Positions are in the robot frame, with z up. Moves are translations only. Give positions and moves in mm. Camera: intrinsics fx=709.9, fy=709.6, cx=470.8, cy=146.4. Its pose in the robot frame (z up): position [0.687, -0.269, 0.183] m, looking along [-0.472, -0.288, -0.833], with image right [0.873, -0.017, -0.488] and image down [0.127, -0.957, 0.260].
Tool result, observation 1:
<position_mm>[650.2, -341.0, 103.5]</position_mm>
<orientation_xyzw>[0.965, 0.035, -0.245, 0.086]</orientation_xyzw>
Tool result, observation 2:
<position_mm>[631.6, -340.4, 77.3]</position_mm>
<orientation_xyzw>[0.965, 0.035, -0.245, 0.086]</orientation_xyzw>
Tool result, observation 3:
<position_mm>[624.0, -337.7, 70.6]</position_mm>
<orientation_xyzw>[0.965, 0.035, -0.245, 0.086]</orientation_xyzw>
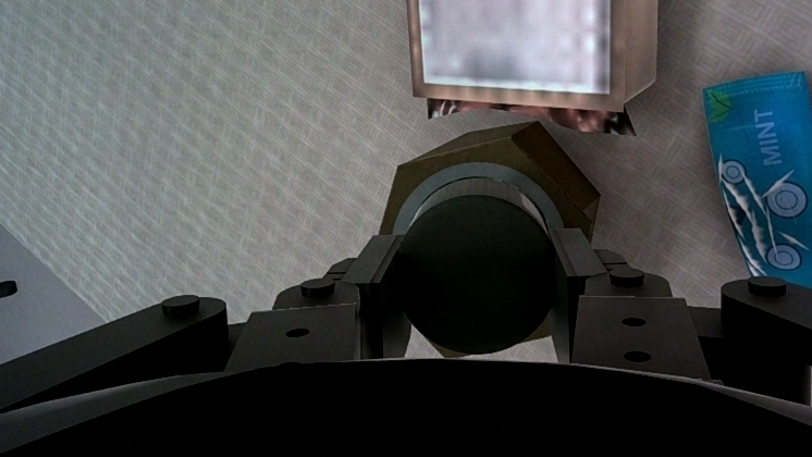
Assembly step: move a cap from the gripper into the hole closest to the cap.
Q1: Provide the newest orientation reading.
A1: [0.965, 0.035, -0.245, 0.086]
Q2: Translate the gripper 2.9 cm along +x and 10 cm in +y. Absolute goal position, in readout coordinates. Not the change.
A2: [653.0, -237.7, 70.6]
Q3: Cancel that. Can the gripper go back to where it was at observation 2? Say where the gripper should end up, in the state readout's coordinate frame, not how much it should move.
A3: [631.6, -340.4, 77.3]
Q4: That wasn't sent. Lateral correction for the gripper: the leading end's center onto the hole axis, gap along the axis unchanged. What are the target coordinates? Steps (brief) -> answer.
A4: Now at [624.0, -337.7, 70.6]
Move by [0.1, -3.2, 0.9]
x: 624.0 + 0.1 = 624.1
y: -337.7 - 3.2 = -340.9
z: 70.6 + 0.9 = 71.5
Final answer: [624.1, -340.9, 71.5]
